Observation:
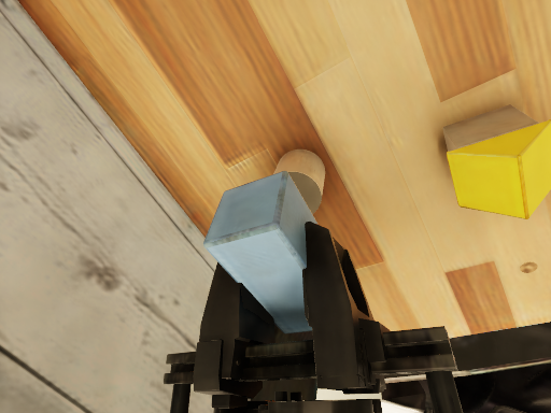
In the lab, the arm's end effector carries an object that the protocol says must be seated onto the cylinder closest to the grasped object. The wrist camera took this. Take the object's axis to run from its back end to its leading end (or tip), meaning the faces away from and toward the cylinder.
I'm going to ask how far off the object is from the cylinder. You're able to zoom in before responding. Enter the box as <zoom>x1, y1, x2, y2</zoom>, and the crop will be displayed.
<zoom>170, 110, 380, 320</zoom>
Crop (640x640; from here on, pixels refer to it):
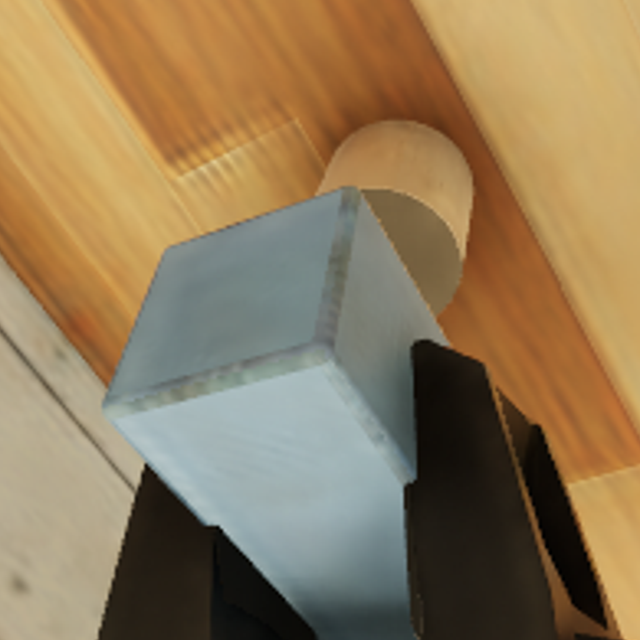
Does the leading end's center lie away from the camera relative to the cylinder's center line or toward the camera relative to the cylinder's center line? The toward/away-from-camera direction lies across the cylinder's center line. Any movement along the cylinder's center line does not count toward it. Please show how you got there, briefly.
Leading end at (363, 373), cylinder at (377, 263)
Gap along the axis ≈ 33.3 mm
Pushed straight on, it lands at (394, 254)
Its miss has a component of 13.0 px toward the camera
Scale that way ≈ 5.08 px/mm
Offset = 13.0 / 5.08 = 2.6 mm
Answer: toward
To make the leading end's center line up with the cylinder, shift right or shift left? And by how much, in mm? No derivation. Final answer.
left, 2.3 mm
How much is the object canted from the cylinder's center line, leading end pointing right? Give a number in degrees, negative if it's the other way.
-5
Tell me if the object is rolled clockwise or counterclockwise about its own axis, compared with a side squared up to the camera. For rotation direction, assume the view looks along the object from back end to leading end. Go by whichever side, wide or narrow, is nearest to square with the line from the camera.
counterclockwise
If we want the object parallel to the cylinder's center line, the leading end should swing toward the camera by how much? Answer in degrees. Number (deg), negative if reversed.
-8
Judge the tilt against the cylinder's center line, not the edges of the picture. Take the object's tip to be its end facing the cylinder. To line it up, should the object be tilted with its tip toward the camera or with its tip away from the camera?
Tilt it 8° with its tip away from the camera.
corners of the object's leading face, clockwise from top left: (161, 243), (356, 175), (535, 484), (367, 516)
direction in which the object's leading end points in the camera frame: [0.14, -0.66, 0.74]
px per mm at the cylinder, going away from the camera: 5.0
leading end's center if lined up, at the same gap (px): (343, 383)
